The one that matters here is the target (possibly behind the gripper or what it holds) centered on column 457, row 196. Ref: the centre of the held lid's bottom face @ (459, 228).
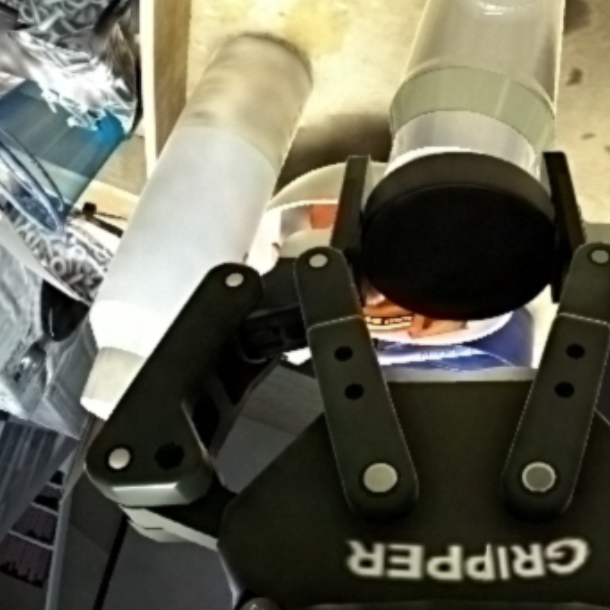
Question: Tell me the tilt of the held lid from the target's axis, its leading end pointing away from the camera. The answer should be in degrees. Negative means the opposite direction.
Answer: 14
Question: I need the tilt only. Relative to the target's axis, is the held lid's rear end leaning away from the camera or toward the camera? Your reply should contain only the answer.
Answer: Toward
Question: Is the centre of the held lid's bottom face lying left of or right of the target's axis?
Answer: Right
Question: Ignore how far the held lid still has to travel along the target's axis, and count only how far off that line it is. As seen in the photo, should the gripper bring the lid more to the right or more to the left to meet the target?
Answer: It should bring it more to the left.
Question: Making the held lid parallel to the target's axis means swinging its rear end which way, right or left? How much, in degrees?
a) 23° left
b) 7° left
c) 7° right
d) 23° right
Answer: b
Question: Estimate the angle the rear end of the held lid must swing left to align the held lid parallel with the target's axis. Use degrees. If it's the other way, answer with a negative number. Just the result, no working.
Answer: 7
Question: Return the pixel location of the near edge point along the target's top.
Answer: (467, 147)
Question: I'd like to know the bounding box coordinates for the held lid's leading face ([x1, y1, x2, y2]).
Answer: [363, 150, 556, 291]
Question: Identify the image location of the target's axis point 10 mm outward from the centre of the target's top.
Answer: (451, 227)
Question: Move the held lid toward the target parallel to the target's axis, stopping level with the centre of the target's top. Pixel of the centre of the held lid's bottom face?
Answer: (465, 198)
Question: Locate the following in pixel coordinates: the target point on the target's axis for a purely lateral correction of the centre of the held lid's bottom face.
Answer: (451, 225)
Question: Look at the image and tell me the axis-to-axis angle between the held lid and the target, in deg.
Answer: 15°
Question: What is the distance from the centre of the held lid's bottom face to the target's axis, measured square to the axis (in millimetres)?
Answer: 2.2 mm
